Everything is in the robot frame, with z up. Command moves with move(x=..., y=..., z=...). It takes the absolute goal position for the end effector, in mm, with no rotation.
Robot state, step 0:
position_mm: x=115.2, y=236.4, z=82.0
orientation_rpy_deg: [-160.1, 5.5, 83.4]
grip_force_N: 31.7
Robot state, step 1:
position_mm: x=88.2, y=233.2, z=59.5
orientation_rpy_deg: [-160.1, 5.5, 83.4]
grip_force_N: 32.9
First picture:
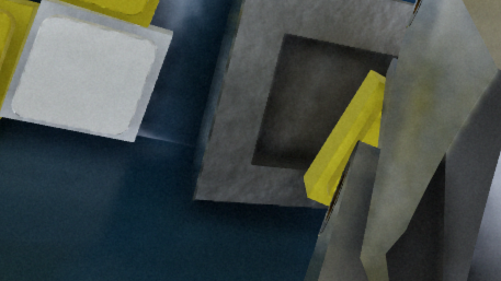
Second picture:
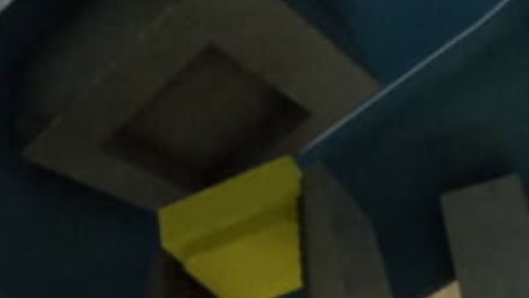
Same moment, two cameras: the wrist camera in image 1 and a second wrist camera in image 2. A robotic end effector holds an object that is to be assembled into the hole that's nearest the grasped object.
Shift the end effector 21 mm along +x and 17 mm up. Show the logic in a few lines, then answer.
Now at x=88.2, y=233.2, z=59.5
Move by x=21.0, y=0.0, z=17.0
x: 88.2 + 21.0 = 109.2
y: 233.2 + 0.0 = 233.2
z: 59.5 + 17.0 = 76.5
Answer: move(x=109.2, y=233.2, z=76.5)
